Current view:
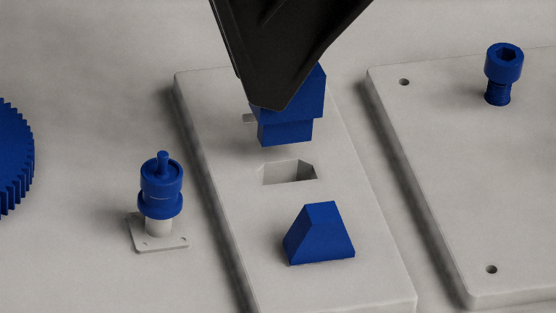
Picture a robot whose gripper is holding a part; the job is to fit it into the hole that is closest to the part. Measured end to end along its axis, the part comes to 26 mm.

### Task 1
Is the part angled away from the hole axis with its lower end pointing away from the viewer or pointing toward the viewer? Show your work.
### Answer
If it were straight, the part would be seen about 48° from end-on
It's seen about 54° from end-on
Its tail end leans 54 - 48 = 6° away from the viewer, so its lower end points toward the viewer
Answer: toward

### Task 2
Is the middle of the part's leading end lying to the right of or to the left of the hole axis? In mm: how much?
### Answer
left, 2.0 mm

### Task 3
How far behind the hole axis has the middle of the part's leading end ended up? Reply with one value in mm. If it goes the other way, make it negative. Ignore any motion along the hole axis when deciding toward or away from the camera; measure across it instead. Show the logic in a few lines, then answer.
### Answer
Lower end at [283, 136], hole at [285, 171]
Gap along the axis ≈ 8.4 mm
Pushed straight in, it lands at [281, 156]
Its miss has a component of 14.4 px away from the viewer
Scale that way ≈ 2.09 px/mm
Offset = 14.4 / 2.09 = 6.9 mm
Answer: +6.9

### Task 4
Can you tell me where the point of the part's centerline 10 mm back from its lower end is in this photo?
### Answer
[285, 111]

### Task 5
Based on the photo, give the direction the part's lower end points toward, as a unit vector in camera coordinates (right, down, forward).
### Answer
[-0.07, 0.80, 0.59]

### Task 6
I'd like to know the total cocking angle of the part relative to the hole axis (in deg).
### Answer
6°
